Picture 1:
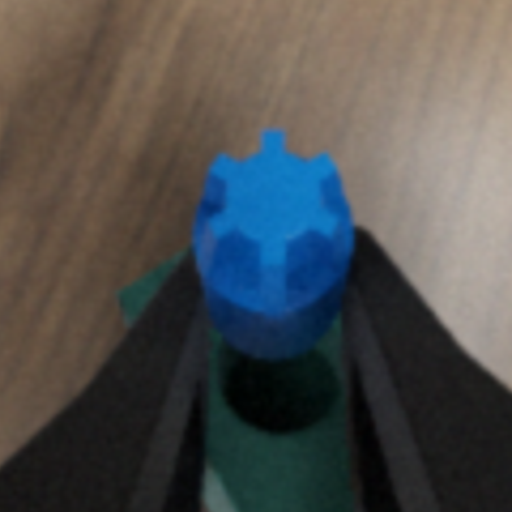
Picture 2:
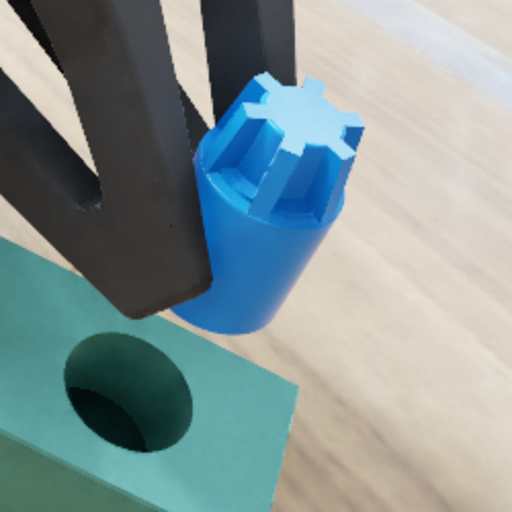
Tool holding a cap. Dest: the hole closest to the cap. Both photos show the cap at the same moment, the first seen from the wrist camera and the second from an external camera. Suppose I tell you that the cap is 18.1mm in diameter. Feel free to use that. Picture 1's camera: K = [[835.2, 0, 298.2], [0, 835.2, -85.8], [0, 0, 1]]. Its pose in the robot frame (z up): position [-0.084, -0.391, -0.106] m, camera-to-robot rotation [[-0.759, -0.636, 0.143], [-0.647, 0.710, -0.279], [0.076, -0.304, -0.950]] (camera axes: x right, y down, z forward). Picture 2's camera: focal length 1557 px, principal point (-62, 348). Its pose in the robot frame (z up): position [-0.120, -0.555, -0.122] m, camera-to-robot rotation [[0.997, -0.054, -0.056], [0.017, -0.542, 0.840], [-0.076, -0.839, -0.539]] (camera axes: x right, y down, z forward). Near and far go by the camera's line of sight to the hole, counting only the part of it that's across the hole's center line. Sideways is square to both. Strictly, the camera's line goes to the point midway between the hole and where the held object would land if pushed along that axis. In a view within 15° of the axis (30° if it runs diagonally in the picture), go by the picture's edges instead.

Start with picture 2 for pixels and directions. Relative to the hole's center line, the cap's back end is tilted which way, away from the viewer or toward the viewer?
Away
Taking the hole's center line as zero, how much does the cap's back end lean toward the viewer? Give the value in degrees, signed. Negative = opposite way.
-2
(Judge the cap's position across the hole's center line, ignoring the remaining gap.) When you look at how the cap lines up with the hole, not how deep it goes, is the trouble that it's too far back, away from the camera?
Yes
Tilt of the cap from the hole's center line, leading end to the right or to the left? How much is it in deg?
7° right
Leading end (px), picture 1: (274, 286)
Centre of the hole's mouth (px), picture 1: (281, 361)
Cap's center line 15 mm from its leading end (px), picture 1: (273, 242)
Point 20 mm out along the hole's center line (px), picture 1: (279, 300)
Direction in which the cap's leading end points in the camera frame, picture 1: [-0.02, 0.67, 0.74]
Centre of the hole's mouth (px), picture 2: (129, 391)
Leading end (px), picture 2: (212, 282)
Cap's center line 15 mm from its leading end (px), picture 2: (257, 199)
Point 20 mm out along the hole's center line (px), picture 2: (193, 310)
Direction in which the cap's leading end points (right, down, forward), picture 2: [-0.23, 0.63, 0.74]
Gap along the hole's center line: 25.2 mm
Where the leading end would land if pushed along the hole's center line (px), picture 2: (130, 386)
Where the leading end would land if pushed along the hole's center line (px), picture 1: (277, 365)
